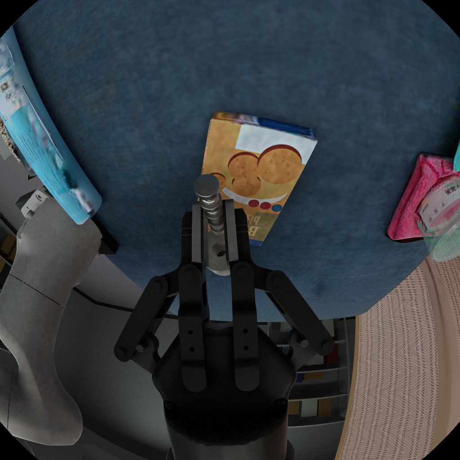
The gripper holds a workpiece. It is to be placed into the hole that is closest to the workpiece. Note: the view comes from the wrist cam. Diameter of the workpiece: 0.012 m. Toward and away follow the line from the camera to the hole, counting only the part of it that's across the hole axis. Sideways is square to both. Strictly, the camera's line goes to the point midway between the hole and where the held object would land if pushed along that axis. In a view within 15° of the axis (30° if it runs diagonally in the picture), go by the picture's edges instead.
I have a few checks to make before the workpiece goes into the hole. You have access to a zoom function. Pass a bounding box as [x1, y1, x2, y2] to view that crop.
[160, 190, 260, 290]
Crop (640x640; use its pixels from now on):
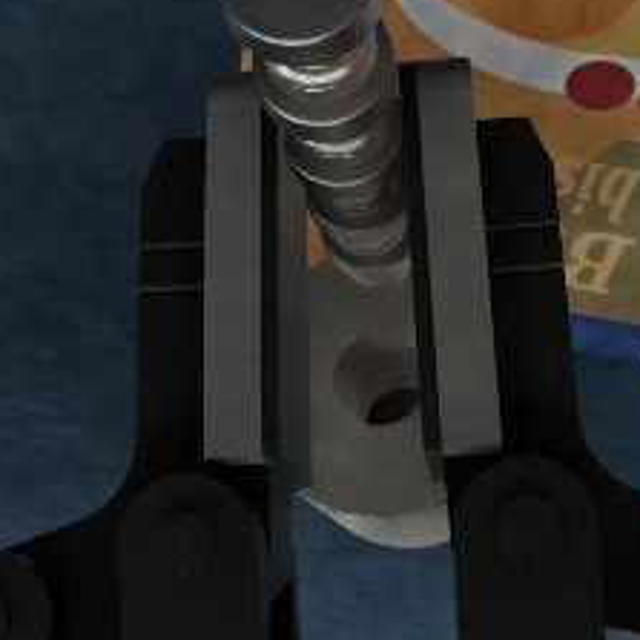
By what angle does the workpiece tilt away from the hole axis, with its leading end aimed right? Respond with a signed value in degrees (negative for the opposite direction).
-1
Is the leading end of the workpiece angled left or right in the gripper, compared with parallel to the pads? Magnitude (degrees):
0 deg
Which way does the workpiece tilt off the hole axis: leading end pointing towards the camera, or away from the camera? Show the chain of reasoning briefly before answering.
If it were straight, the workpiece would be seen about 19° from end-on
It's seen about 15° from end-on
Its back end leans 19 - 15 = 4° towards the camera, so its leading end points away from the camera
Final answer: Away
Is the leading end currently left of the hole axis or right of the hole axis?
Right
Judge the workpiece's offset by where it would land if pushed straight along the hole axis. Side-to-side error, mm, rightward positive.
6.9 mm
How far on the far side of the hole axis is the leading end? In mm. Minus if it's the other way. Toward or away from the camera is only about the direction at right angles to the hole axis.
9.1
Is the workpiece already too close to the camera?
No
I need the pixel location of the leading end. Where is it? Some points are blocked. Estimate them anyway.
(379, 257)
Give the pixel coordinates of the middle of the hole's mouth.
(379, 379)
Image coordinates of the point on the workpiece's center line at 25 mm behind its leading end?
(363, 200)
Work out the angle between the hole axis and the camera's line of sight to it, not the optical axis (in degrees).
14
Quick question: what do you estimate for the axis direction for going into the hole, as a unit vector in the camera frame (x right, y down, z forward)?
[0.07, 0.30, 0.95]
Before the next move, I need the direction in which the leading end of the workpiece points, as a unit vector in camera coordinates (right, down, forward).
[0.02, 0.25, 0.97]
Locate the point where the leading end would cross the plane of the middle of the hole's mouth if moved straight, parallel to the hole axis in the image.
(397, 303)
